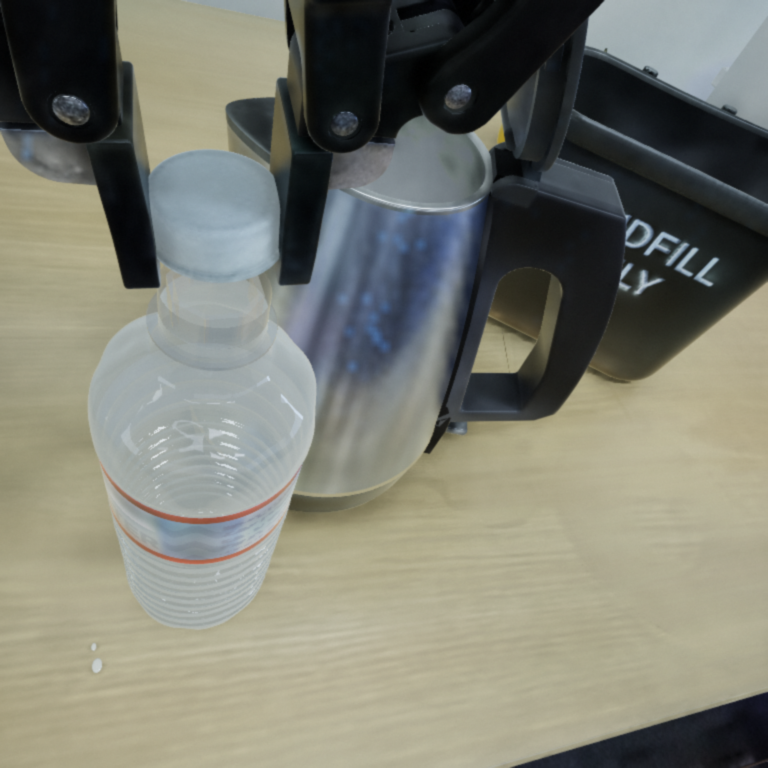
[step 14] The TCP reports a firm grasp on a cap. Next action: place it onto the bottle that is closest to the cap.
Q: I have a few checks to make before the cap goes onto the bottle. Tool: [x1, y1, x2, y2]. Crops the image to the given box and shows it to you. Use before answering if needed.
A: [140, 160, 340, 360]
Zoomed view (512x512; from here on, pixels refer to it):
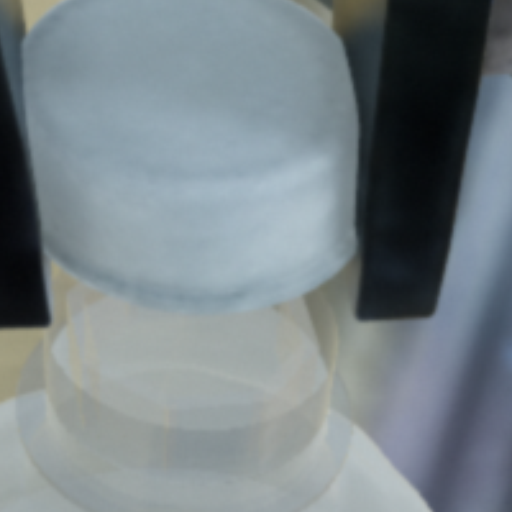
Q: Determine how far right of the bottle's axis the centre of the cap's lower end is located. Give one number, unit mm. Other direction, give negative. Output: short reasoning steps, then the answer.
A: Lower end at (200, 190), bottle at (195, 320)
Gap along the axis ≈ 11.1 mm
Pushed straight on, it lands at (194, 286)
Its miss has a component of 2.4 px left
Scale that way ≈ 11.69 px/mm
Offset = 2.4 / 11.69 = 0.2 mm
Answer: -0.2
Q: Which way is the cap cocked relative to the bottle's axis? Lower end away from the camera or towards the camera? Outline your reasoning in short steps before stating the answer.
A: Lower end at (200, 190)
10 mm back along its center line: (194, 93)
If it were straight, that would be at (205, 90)
The difference has a component of 3.5 px towards the camera
At about 7.85 px/mm, that's 3.5 / 7.85 = 0.4 mm
Its top leans asin(0.4 / 10) = 2° that way, so its lower end points away from the camera
Answer: Away
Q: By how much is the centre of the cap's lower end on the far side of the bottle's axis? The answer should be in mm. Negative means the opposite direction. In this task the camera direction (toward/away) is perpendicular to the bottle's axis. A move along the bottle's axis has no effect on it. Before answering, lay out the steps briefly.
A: Lower end at (200, 190), bottle at (195, 320)
Gap along the axis ≈ 11.1 mm
Pushed straight on, it lands at (194, 286)
Its miss has a component of 33.9 px away from the camera
Scale that way ≈ 7.86 px/mm
Offset = 33.9 / 7.86 = 4.3 mm
Answer: 4.3
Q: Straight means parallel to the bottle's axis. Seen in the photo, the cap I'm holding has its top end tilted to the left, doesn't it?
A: Yes
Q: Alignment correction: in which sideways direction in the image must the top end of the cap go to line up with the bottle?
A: Right
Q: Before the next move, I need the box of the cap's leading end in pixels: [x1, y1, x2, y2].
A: [16, 78, 372, 316]
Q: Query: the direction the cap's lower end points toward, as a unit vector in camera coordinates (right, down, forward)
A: [-0.20, 0.55, 0.81]
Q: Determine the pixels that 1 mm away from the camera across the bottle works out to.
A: 8.0
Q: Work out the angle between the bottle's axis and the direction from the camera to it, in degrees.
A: 45
